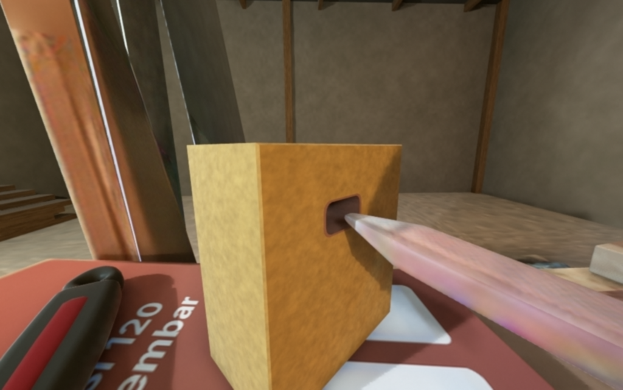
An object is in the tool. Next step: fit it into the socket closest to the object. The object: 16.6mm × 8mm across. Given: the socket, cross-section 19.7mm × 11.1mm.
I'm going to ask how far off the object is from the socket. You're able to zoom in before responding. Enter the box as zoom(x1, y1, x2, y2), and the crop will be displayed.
zoom(263, 30, 623, 390)
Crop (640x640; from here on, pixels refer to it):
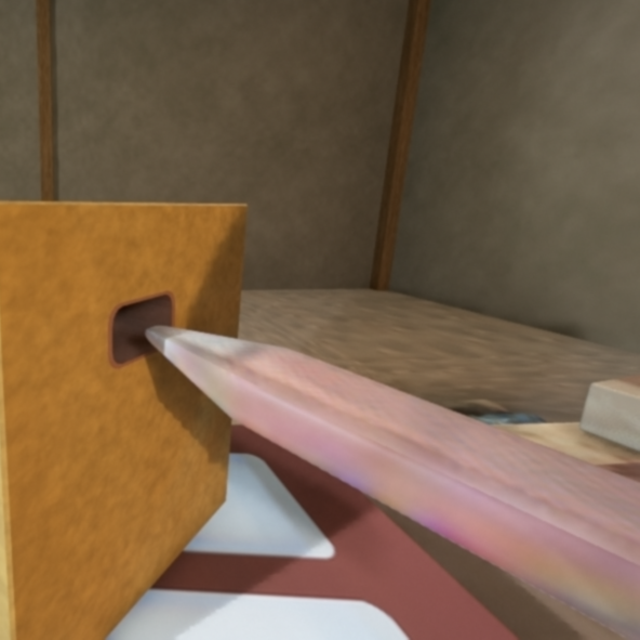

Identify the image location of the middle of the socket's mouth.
(144, 327)

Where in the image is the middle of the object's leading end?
(149, 330)

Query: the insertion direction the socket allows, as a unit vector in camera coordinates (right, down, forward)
[-0.72, -0.14, 0.68]

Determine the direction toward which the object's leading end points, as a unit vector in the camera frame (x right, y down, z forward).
[-0.66, -0.29, 0.69]

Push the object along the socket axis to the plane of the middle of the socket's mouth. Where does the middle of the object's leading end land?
(137, 327)

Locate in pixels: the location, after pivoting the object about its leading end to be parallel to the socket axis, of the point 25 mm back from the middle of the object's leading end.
(292, 364)

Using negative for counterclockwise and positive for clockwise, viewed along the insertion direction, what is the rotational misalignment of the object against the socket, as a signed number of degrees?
-2°

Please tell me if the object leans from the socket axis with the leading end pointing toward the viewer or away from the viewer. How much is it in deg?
1° away

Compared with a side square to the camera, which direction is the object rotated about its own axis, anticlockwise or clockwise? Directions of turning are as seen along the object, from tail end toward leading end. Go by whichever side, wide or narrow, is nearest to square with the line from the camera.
Anticlockwise

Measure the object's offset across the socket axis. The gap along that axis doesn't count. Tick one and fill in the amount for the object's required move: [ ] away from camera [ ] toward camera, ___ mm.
Away from camera, 2.3 mm

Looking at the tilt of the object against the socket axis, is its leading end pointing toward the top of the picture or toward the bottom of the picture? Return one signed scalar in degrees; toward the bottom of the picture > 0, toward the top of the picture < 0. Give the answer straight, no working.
-9
